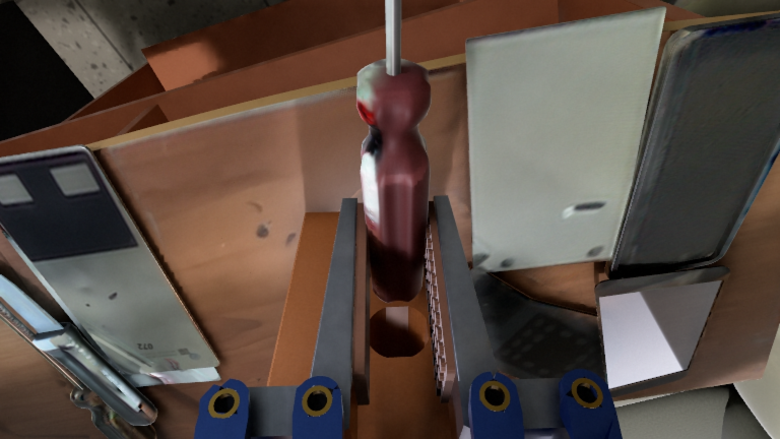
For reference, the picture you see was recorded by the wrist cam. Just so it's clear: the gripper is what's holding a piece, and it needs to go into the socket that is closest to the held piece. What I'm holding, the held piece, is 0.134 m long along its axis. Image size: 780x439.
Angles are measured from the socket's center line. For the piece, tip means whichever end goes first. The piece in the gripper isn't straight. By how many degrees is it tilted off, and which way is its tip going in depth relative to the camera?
12°, tip away from the camera
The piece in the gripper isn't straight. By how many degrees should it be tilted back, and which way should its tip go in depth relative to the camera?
12°, tip toward the camera
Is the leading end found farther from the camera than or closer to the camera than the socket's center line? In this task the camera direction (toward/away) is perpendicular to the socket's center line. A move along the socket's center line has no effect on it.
Farther
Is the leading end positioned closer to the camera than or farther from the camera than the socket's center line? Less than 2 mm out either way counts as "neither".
Farther
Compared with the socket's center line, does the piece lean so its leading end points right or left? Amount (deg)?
Right, 1°
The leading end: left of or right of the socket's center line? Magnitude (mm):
Left, 0.6 mm
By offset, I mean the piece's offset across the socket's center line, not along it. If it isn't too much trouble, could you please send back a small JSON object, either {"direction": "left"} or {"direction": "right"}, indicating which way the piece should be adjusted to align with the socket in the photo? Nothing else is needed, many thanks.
{"direction": "right"}
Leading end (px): (397, 282)
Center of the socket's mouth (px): (398, 330)
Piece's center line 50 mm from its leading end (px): (396, 181)
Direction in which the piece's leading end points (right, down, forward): [0.02, 0.66, 0.75]
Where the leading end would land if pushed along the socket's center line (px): (396, 304)
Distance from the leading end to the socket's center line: 12.2 mm
